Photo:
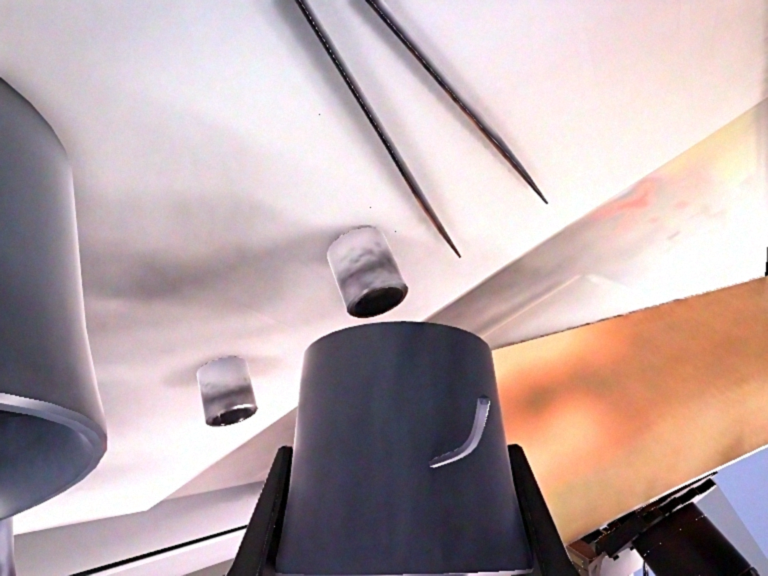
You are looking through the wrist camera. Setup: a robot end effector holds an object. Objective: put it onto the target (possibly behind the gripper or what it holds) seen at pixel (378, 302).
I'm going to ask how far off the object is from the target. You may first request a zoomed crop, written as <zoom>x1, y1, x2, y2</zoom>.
<zoom>250, 176, 650, 576</zoom>
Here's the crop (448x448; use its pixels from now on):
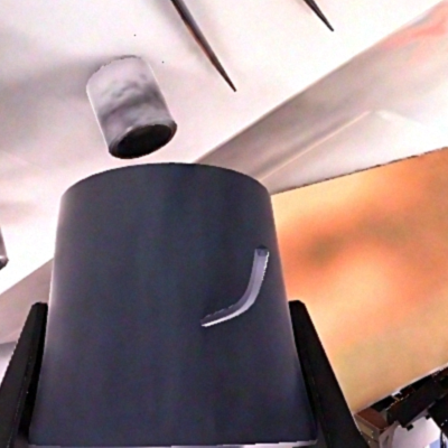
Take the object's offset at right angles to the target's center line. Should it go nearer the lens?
Yes
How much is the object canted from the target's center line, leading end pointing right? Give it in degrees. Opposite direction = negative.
+19.0
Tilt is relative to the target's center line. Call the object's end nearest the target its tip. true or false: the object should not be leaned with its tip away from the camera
true
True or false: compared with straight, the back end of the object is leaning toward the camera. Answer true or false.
true
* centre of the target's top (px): (144,141)
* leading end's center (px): (164,207)
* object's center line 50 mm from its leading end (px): (171,443)
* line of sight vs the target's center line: 64.6 deg
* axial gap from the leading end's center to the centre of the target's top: 13.9 mm
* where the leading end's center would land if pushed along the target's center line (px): (145,160)
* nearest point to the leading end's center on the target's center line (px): (164,191)
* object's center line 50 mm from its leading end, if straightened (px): (252,425)
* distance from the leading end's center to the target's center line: 11.3 mm
